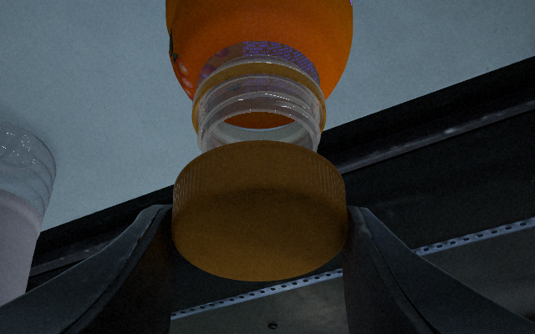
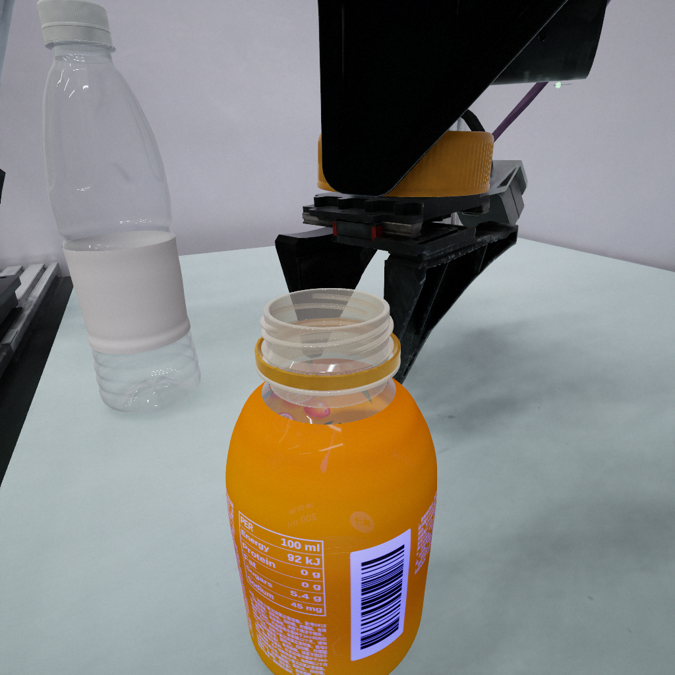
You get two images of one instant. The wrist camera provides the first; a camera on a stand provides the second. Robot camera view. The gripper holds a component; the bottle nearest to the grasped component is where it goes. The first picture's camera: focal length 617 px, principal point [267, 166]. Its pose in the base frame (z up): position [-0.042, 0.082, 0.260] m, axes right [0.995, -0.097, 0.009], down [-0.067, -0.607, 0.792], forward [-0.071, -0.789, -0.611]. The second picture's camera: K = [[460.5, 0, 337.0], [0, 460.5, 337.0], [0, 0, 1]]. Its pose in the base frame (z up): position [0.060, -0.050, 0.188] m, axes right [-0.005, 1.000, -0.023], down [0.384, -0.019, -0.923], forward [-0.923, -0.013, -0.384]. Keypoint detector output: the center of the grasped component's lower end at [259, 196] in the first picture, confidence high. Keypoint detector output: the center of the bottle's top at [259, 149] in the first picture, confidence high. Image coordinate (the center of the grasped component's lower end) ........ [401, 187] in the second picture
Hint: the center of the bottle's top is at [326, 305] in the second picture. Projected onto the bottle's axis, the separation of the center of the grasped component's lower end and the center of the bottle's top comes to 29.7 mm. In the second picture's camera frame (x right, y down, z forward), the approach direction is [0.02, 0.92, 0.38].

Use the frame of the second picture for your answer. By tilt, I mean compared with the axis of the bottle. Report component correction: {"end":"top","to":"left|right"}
{"end":"top","to":"left"}
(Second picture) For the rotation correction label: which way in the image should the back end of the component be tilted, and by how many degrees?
Left, 2°
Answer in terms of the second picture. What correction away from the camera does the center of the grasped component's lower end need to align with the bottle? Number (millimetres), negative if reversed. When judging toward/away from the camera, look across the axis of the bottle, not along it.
1
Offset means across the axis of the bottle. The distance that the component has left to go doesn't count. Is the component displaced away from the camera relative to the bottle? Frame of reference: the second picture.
No
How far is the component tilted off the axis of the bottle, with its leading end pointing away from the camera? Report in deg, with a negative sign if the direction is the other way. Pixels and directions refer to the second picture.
1
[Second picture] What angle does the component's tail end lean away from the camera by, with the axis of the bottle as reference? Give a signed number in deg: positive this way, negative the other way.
-1
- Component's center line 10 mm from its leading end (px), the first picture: [260, 233]
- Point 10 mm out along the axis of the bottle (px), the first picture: [259, 177]
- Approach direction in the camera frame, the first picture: [-0.01, -0.79, 0.61]
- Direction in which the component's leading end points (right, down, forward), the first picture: [-0.02, -0.77, 0.64]
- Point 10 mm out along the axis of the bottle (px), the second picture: [325, 268]
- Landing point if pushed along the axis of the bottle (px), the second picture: [397, 306]
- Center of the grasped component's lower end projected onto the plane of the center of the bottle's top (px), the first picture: [259, 103]
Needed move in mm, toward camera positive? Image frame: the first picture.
-19 mm
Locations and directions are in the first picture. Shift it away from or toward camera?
Away
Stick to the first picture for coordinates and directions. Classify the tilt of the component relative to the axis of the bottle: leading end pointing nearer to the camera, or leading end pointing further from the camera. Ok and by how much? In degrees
Further, 2°
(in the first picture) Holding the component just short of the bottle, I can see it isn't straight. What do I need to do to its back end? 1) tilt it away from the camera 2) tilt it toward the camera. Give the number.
1
